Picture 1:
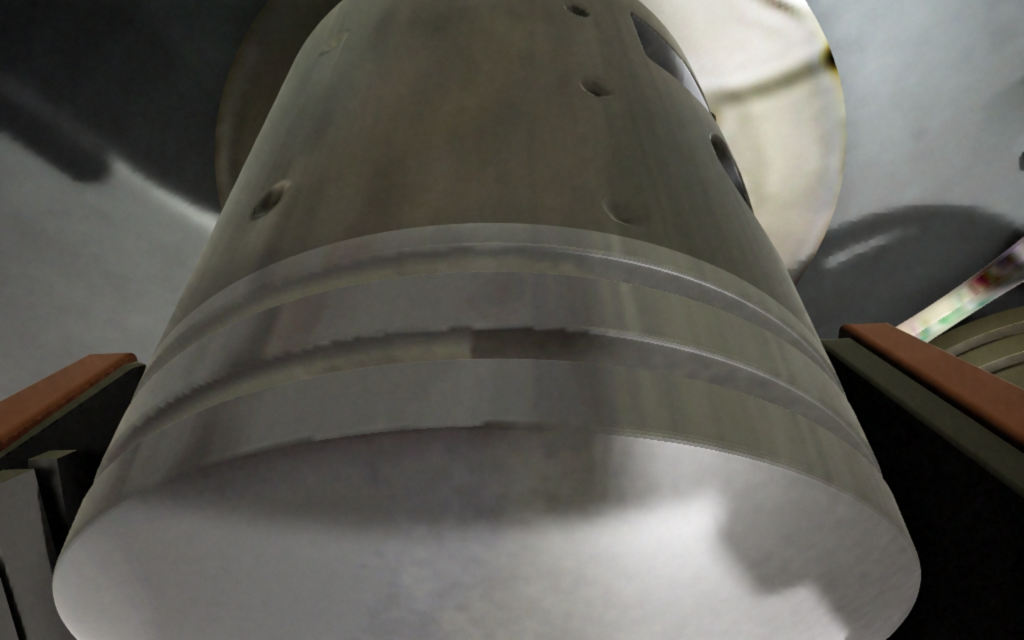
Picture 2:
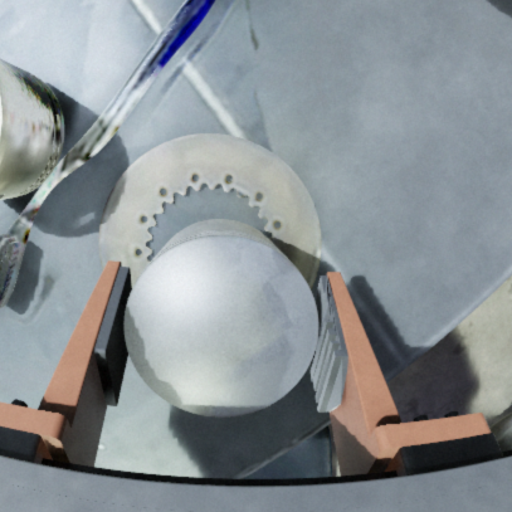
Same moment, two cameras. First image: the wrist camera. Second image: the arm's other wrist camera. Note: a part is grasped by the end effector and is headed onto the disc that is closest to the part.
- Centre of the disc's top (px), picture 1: [530, 231]
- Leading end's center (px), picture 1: [494, 178]
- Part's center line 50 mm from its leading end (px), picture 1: [494, 521]
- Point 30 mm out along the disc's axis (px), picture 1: [541, 369]
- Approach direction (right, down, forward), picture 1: [-0.02, -0.69, 0.73]
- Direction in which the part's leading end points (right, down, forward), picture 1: [-0.02, -0.72, 0.69]
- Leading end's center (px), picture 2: [220, 287]
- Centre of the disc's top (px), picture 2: [209, 247]
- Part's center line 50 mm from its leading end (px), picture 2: [221, 322]
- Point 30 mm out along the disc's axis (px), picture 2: [207, 262]
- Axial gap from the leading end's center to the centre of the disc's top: 8 mm
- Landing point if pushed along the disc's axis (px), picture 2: [220, 282]
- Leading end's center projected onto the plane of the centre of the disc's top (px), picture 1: [493, 148]
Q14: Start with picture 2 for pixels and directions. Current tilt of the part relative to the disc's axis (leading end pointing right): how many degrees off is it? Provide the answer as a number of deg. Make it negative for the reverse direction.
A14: -0.4
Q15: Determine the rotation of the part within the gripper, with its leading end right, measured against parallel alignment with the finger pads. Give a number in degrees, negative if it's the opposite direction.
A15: -0.4
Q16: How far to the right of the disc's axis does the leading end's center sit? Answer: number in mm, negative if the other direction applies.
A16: 4
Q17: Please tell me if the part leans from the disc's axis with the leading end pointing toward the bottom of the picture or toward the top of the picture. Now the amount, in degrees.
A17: Down, 2.6°
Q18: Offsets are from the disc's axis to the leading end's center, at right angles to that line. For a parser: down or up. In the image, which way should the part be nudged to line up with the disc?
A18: up
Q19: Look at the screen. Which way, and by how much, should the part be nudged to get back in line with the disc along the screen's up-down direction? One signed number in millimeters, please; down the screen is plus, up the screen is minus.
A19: -15 mm
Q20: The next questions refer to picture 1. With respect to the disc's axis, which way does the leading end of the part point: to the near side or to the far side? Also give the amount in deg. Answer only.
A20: Near side, 2.6°
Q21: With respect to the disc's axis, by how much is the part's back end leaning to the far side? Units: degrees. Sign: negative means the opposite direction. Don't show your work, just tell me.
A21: 2.6
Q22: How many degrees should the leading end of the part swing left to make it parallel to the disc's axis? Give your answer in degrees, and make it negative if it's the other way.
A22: 0.3
